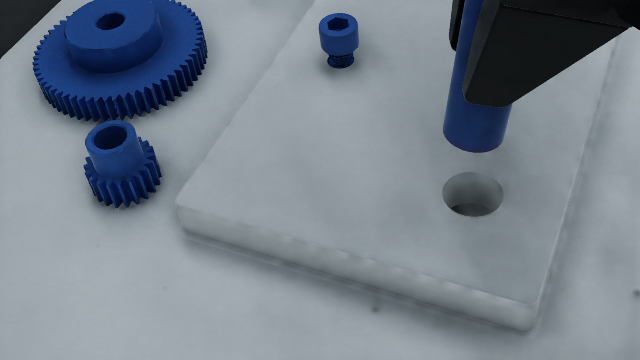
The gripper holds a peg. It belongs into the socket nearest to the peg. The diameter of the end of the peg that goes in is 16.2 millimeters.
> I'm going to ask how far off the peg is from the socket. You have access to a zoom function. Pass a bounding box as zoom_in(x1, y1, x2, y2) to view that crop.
zoom_in(390, 80, 550, 240)
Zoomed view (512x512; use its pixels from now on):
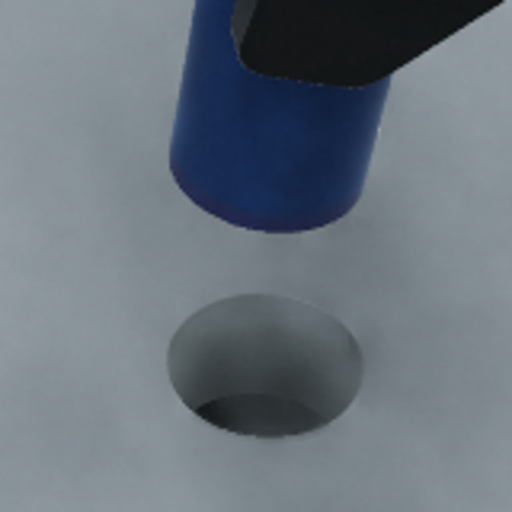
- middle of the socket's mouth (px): (264, 362)
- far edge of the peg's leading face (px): (270, 106)
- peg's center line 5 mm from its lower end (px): (275, 123)
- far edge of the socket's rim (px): (269, 292)
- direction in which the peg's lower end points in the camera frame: [-0.02, 0.70, 0.72]
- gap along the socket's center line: 22 mm
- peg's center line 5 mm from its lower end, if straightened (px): (268, 124)
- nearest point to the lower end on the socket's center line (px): (278, 180)
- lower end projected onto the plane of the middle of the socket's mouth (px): (252, 351)

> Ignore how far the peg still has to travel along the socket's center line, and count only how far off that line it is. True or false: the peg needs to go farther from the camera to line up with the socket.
False

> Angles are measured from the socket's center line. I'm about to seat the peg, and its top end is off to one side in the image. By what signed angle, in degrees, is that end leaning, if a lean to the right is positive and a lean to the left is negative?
5.8°

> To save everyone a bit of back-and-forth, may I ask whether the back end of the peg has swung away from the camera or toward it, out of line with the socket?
Away

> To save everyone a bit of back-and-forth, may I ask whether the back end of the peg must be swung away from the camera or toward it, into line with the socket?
Toward
